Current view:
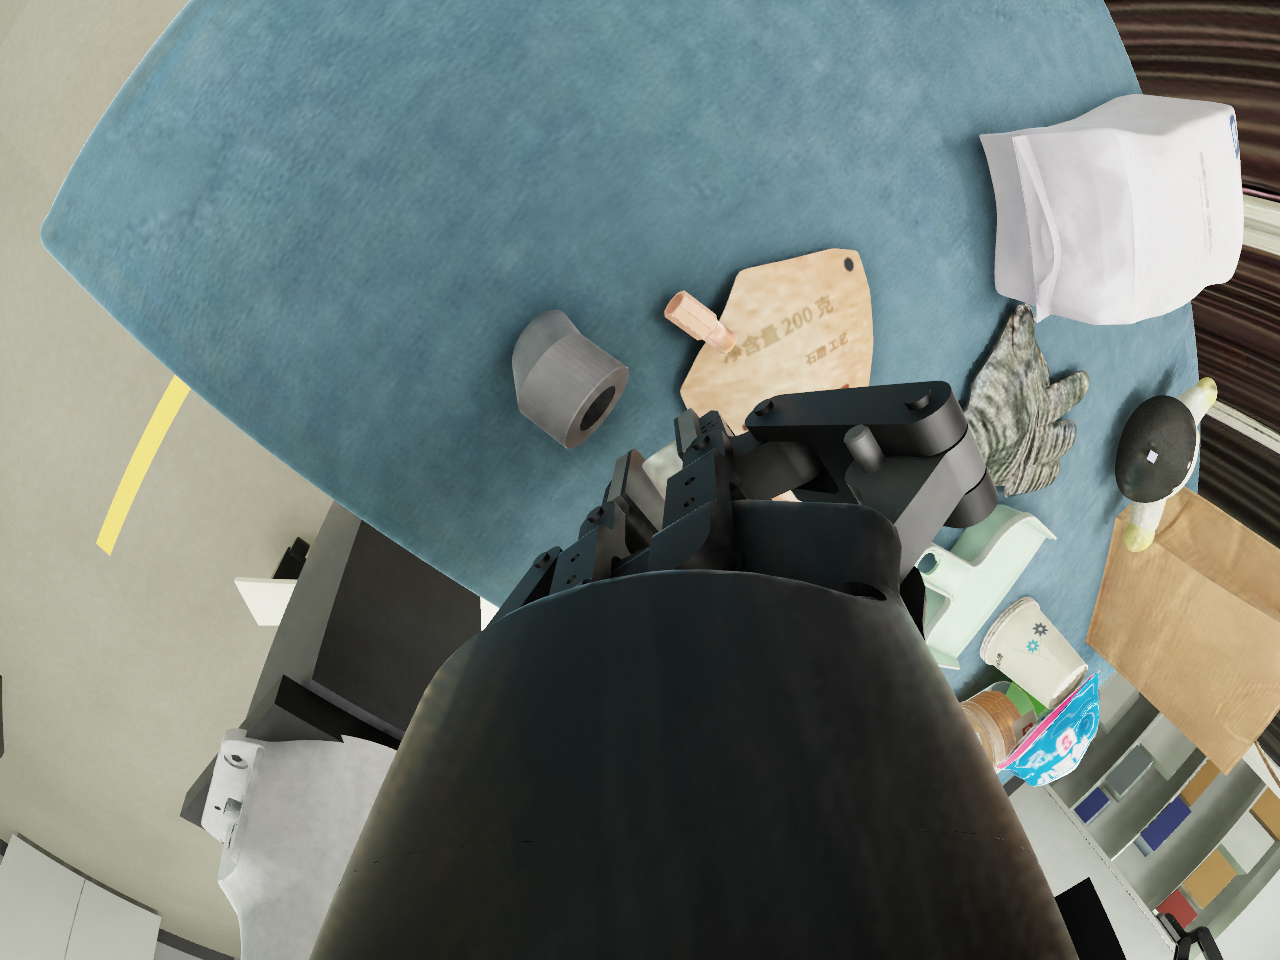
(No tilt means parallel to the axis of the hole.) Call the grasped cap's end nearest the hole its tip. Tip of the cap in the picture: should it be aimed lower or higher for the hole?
lower
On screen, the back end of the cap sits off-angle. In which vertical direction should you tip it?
Up
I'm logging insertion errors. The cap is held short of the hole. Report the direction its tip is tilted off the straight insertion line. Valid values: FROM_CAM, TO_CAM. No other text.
TO_CAM
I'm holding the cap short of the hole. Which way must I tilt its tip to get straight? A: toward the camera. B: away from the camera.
B
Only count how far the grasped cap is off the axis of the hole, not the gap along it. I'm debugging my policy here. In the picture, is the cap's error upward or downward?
Upward
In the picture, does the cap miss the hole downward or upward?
It misses upward in the picture.
